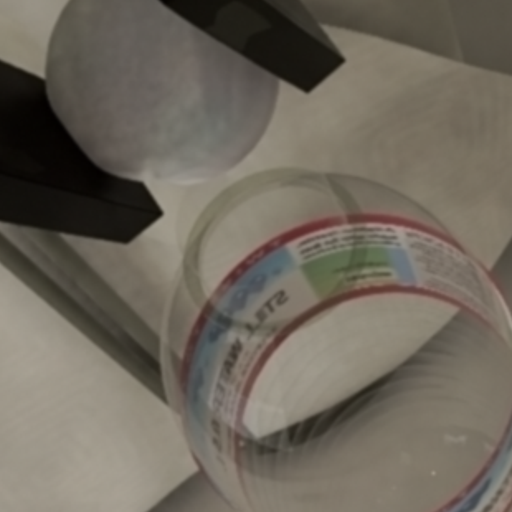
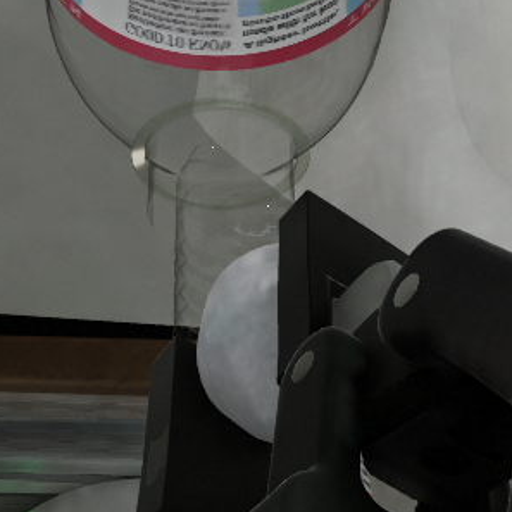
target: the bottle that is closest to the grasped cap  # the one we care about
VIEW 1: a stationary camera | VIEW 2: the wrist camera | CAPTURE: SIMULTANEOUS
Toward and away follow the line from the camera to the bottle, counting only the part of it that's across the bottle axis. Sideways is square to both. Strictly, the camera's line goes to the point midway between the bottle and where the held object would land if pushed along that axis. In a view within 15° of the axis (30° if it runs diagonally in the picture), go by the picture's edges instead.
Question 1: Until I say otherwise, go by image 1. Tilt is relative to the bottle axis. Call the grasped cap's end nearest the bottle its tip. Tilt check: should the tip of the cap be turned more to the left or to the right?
left

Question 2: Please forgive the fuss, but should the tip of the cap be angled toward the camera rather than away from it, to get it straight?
Yes

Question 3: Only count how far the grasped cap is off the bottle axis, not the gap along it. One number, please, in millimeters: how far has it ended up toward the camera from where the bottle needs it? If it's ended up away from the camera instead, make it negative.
-14.9 mm

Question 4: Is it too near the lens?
No
